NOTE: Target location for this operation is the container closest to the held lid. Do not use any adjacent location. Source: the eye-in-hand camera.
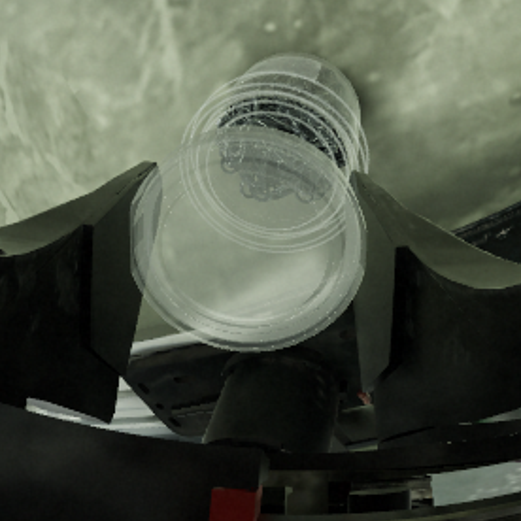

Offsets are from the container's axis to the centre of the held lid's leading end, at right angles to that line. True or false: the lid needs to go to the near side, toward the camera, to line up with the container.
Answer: True

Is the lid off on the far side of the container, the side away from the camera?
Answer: Yes

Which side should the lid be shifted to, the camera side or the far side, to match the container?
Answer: The camera side, 3 mm.

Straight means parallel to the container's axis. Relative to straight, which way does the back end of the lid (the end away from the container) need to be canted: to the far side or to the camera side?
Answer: Far side

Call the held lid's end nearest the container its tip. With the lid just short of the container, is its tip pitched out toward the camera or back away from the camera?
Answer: Back away from the camera

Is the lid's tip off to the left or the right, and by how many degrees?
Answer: The left, 5°
